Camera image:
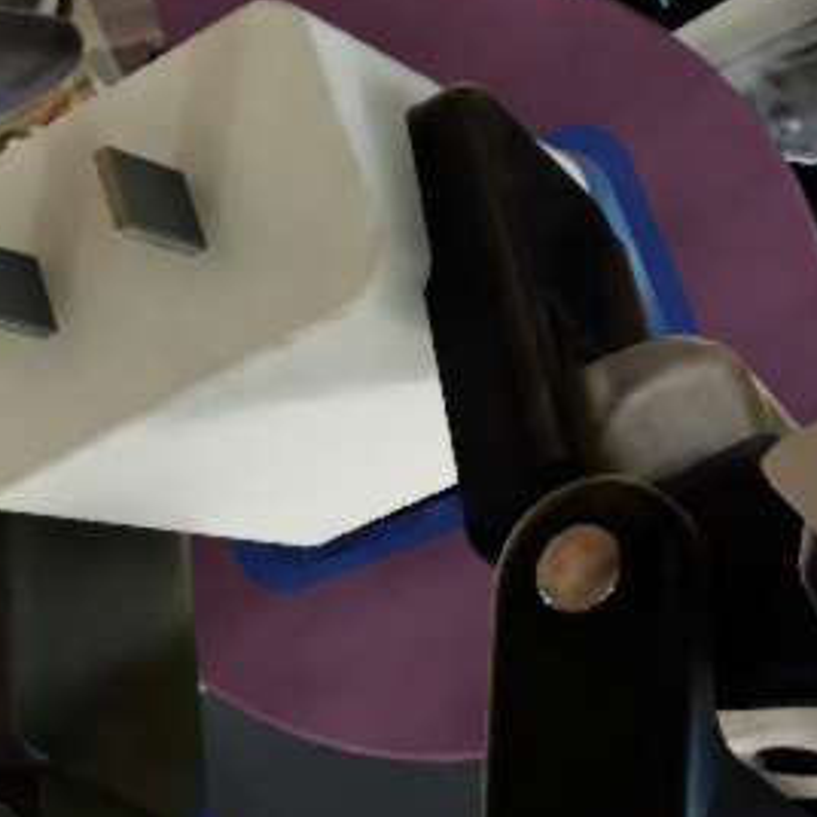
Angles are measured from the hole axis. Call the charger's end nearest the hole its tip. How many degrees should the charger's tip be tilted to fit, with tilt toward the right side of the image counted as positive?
-24°
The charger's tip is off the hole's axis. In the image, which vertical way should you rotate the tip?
Up
